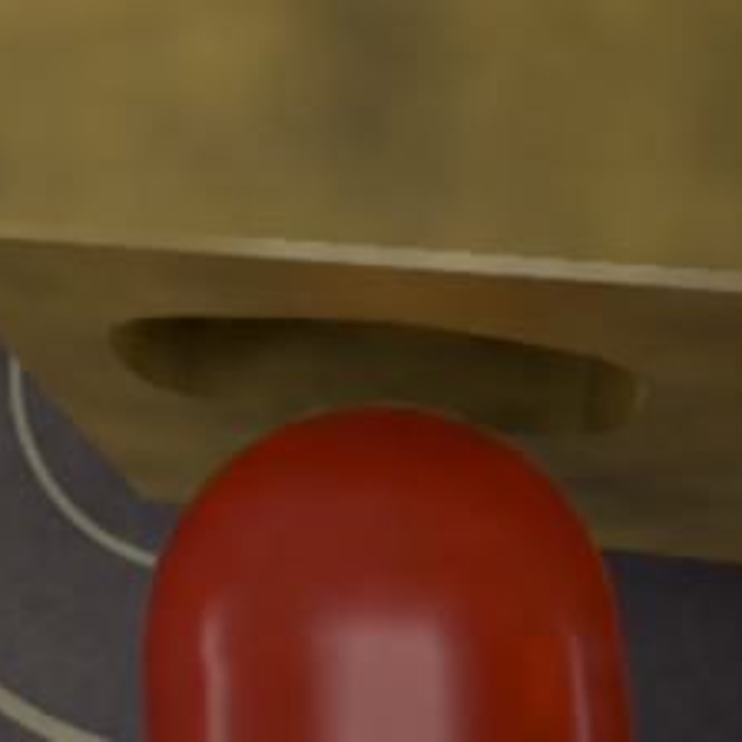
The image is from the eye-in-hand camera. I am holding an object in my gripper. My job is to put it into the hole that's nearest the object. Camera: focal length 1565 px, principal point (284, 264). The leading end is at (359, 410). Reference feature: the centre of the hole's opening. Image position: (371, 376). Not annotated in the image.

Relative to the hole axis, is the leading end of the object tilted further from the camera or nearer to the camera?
nearer

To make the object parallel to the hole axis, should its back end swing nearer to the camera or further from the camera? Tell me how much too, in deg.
2° nearer

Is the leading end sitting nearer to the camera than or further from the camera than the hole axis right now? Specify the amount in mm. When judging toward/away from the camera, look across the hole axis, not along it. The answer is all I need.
0.4 mm further

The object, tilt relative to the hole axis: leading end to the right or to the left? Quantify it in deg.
12° left
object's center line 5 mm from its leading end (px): (369, 526)
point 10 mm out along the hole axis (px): (342, 609)
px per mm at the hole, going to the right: 23.3
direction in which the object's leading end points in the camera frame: [-0.06, -0.94, 0.35]
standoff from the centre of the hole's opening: 1.4 mm
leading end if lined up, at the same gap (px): (367, 408)
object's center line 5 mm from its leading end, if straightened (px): (345, 524)
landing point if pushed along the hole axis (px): (363, 378)
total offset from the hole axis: 0.5 mm
